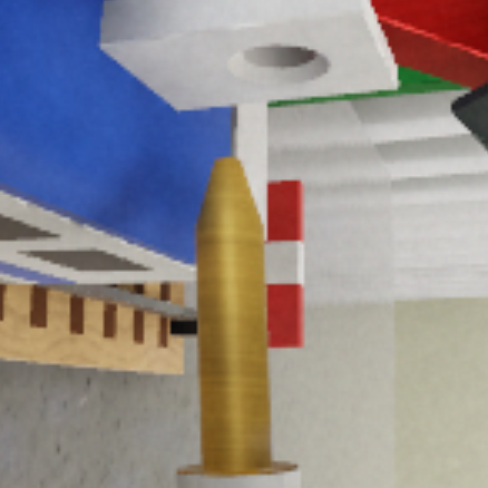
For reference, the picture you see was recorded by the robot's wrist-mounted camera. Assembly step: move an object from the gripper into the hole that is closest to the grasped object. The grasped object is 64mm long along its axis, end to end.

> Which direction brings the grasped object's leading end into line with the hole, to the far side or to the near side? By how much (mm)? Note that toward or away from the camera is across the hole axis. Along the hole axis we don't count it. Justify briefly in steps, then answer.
Leading end at [227, 161], hole at [279, 64]
Gap along the axis ≈ 9.5 mm
Pushed straight in, it lands at [230, 85]
Its miss has a component of 23.0 px to the far side
Scale that way ≈ 3.17 px/mm
Offset = 23.0 / 3.17 = 7.3 mm
Final answer: 7.3 mm to the near side
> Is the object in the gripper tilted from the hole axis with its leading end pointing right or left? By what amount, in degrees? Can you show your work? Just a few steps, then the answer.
Leading end at [227, 161]
30 mm back along its center line: [235, 419]
If it were straight, that would be at [217, 419]
The difference has a component of 18.2 px right
At about 8.93 px/mm, that's 18.2 / 8.93 = 2.0 mm
Its tail end leans asin(2.0 / 30) = 4° that way, so its leading end points left
Final answer: 4° left
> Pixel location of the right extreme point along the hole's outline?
[324, 66]
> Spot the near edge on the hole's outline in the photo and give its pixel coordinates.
[281, 46]
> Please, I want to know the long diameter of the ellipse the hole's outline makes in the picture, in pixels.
89
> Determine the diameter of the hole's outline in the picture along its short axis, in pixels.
34
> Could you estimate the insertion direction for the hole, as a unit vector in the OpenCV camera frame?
[0.03, -0.97, 0.25]
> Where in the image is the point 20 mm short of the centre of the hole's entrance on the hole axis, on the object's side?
[275, 239]
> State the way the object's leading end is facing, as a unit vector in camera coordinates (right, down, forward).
[-0.04, -0.97, 0.25]
